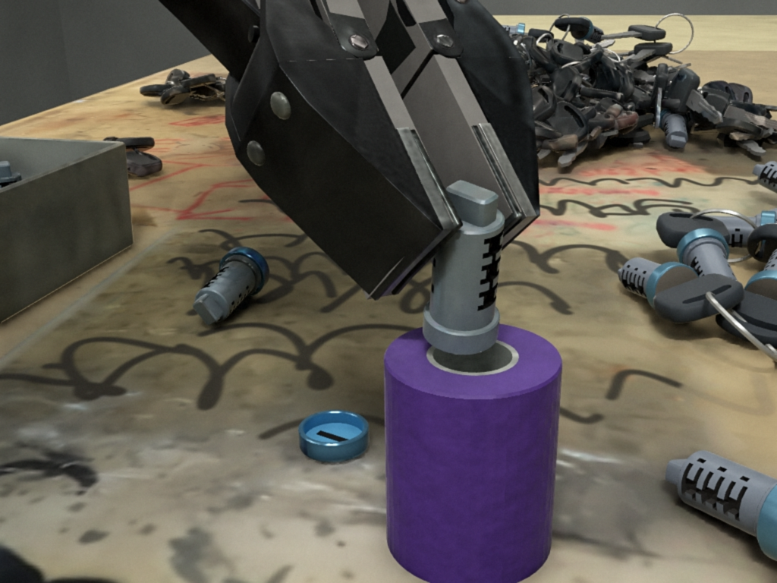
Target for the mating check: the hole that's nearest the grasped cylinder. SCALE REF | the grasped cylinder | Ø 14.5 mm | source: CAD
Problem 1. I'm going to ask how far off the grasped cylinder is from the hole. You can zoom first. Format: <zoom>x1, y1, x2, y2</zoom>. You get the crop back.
<zoom>330, 150, 670, 490</zoom>
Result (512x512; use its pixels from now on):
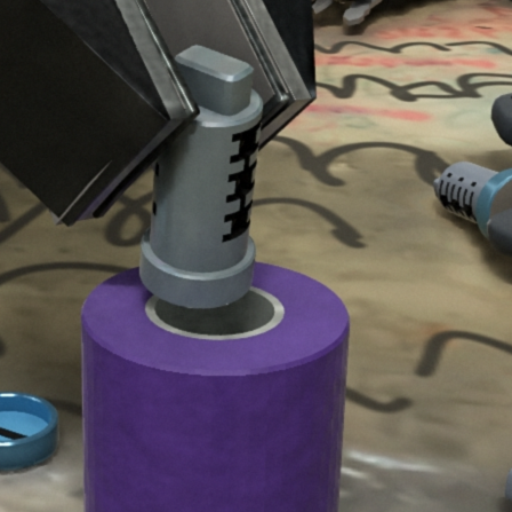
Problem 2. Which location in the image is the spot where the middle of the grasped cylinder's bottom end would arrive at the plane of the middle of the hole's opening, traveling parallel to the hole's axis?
x=195, y=304
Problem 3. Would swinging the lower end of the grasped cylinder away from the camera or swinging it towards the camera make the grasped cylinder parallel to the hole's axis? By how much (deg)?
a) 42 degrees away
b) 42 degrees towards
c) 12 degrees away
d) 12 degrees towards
d
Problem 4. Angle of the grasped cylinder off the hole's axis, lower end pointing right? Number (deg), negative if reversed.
-3
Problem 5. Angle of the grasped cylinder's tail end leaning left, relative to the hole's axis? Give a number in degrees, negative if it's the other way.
-3
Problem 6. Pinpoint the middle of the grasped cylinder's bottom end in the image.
x=195, y=275
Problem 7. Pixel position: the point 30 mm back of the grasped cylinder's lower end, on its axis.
x=213, y=67
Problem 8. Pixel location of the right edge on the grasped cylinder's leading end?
x=252, y=279
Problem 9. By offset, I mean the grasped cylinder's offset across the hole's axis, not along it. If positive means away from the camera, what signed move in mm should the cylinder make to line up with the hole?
-1.3 mm
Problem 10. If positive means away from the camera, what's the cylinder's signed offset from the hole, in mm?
+1.3 mm
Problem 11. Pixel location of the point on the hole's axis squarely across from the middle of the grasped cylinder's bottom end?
x=215, y=280
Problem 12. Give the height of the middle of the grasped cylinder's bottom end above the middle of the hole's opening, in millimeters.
4.0 mm
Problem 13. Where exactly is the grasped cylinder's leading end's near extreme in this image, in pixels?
x=194, y=310
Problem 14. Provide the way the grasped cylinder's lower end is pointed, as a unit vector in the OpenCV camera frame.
[-0.03, 0.83, 0.55]
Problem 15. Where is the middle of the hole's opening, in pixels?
x=214, y=308
